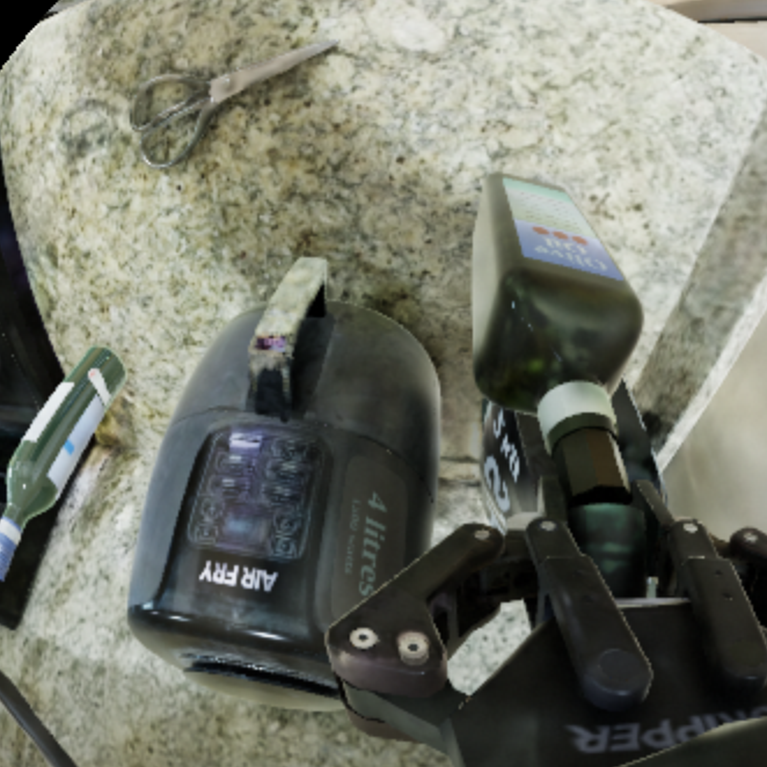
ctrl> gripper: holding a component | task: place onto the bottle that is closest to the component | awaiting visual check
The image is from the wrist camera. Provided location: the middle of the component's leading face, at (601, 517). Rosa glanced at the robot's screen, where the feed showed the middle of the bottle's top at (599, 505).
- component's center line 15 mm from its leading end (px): (601, 558)
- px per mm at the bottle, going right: 2.8
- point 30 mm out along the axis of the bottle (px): (617, 581)
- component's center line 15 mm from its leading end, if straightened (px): (609, 554)
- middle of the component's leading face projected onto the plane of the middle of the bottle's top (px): (598, 505)

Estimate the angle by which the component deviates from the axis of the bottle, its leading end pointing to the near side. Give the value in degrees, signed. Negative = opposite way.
13.8

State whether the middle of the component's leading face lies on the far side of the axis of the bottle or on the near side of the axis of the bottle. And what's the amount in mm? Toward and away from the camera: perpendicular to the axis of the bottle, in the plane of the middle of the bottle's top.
far side, 0.1 mm

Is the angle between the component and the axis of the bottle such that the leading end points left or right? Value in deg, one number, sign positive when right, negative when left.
11.7
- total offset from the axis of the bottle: 0.4 mm
